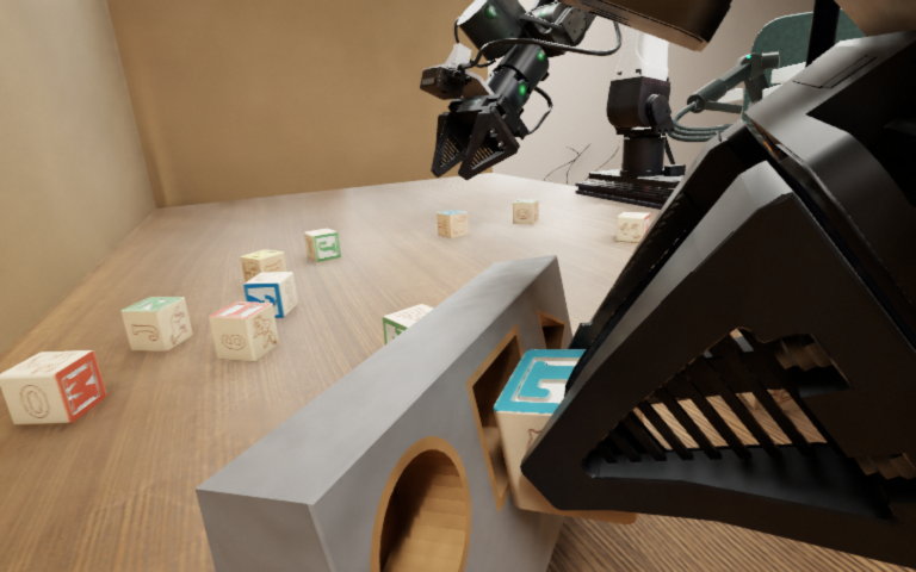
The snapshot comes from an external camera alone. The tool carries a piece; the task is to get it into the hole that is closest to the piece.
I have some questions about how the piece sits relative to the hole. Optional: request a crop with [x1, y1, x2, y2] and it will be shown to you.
[290, 232, 630, 572]
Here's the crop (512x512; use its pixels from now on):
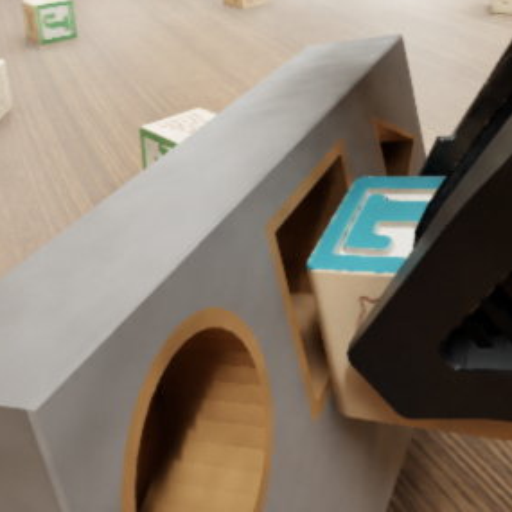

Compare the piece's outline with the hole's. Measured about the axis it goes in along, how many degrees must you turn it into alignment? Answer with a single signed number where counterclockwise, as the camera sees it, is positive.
-5 degrees

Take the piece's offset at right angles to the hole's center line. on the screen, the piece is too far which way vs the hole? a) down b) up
a

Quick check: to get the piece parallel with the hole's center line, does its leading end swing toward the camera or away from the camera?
Away

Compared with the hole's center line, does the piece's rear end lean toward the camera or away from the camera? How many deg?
Away, 2 degrees

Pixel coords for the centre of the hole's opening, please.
(329, 268)

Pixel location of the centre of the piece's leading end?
(345, 289)

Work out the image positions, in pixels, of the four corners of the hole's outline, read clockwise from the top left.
(340, 153), (372, 296), (316, 401), (274, 232)

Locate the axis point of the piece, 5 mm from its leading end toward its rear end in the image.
(372, 291)

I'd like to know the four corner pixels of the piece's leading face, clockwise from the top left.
(355, 175), (380, 305), (335, 415), (301, 267)

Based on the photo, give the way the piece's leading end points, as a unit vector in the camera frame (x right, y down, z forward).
[-0.89, 0.05, 0.44]

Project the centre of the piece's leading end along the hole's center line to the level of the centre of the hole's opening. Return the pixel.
(334, 288)
